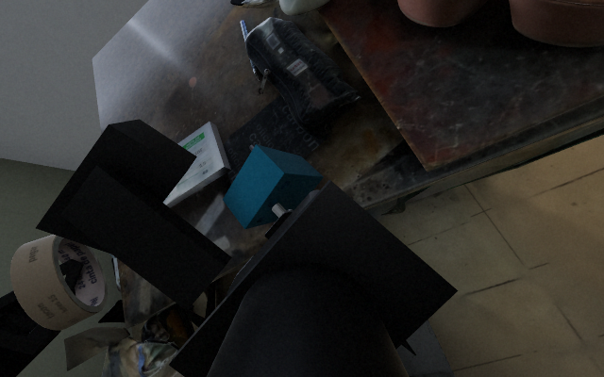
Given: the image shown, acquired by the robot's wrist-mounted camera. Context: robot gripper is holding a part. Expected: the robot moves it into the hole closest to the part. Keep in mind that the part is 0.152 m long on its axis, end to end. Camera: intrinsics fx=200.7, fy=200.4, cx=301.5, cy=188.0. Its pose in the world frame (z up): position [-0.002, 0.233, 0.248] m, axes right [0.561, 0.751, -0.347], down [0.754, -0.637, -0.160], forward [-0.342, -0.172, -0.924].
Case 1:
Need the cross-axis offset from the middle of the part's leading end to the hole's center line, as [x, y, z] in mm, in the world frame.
[0.0, 0.1, 0.4]

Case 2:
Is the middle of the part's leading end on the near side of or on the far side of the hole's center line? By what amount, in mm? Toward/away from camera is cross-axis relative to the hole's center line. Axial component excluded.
Can't tell exactly from this view: somewhere between 6 mm to the near side and 4 mm to the far side. A closer look or another angle would help.

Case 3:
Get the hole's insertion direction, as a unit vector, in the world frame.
[-0.99, -0.13, 0.00]

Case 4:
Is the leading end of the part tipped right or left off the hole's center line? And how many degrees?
Left, 2 degrees

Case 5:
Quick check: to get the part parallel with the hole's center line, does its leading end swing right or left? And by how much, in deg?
Right, 2 degrees

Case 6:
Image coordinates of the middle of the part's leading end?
(275, 206)

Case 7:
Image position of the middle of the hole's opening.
(272, 203)

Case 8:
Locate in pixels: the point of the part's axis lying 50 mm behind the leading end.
(311, 245)

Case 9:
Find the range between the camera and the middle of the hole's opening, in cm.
19.7 cm

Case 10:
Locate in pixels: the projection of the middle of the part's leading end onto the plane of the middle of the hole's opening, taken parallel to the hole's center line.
(272, 203)

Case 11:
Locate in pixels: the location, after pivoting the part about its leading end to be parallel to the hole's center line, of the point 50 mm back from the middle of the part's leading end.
(310, 246)
